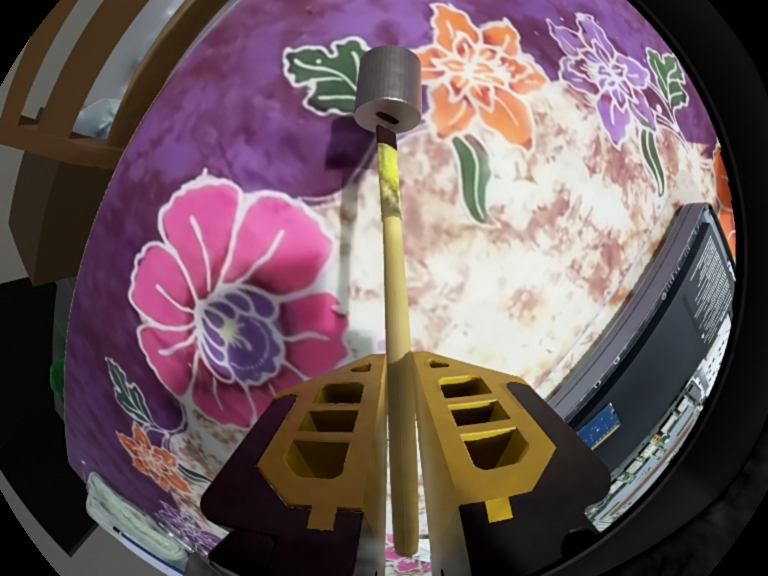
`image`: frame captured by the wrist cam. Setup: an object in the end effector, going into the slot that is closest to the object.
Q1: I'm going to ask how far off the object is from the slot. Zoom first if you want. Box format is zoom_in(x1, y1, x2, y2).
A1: zoom_in(320, 80, 470, 230)
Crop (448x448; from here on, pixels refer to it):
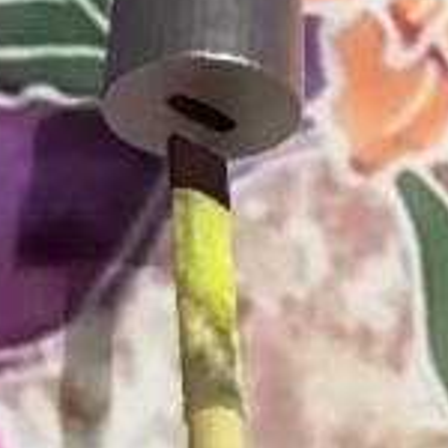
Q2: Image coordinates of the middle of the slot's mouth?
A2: (201, 113)
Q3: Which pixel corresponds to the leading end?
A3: (196, 146)
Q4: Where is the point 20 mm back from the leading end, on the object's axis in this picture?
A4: (204, 266)
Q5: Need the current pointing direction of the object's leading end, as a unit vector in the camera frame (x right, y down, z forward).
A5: [-0.05, -0.99, 0.16]
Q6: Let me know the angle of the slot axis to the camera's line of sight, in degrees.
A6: 57
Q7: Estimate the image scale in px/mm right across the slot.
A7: 7.7
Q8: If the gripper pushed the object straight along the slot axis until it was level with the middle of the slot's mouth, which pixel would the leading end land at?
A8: (196, 136)
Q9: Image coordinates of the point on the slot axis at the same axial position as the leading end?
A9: (201, 123)
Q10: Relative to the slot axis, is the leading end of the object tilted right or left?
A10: Left
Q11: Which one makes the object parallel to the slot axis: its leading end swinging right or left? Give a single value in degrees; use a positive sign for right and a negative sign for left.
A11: 5
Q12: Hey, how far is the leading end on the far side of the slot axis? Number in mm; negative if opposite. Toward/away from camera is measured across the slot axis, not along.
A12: 6
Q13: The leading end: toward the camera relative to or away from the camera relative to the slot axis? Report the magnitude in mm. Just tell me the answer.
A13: 6 mm away
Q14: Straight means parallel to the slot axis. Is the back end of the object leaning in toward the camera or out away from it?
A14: toward
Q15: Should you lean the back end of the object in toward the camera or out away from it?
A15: away
